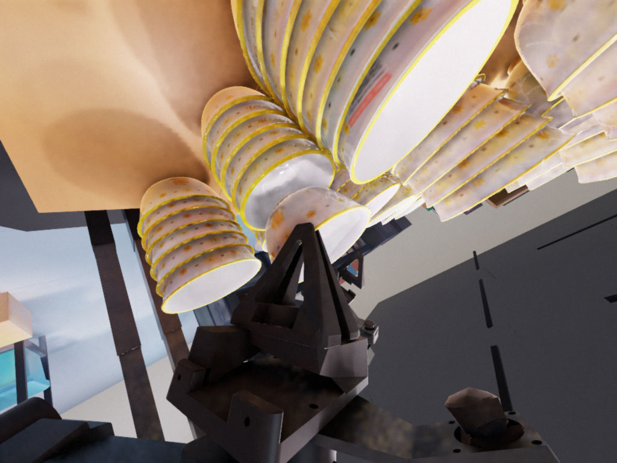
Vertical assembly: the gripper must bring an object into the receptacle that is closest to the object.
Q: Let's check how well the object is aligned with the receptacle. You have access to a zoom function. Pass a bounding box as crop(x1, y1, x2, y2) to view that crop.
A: crop(190, 140, 360, 310)
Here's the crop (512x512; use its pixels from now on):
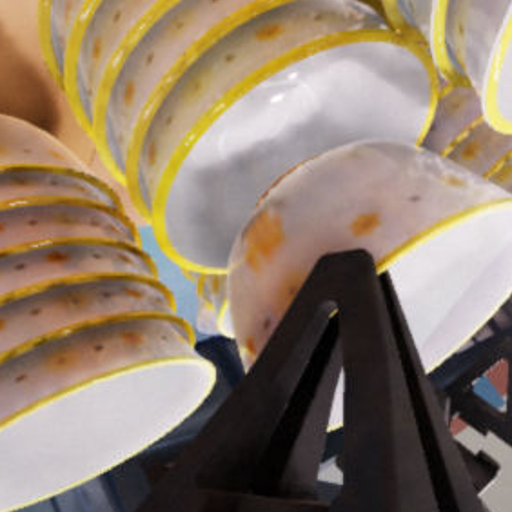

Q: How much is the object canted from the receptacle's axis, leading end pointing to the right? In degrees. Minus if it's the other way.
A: -4

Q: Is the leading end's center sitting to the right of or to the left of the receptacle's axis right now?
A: Left

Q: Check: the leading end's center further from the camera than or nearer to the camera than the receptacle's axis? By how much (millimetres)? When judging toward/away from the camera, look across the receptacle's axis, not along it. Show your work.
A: Leading end at (312, 211), receptacle at (309, 172)
Gap along the axis ≈ 6.4 mm
Pushed straight in, it lands at (304, 199)
Its miss has a component of 18.8 px further from the camera
Scale that way ≈ 1.23 px/mm
Offset = 18.8 / 1.23 = 15.3 mm
=> Further, 15.3 mm

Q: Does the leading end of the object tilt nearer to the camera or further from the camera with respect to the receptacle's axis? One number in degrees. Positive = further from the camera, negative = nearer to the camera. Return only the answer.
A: 8

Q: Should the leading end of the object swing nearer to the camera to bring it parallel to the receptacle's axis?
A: Yes
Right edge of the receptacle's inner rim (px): (432, 85)
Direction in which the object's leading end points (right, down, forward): [-0.56, -0.71, 0.43]
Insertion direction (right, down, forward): [-0.54, -0.78, 0.30]
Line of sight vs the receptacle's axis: 61°
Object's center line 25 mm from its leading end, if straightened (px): (346, 259)
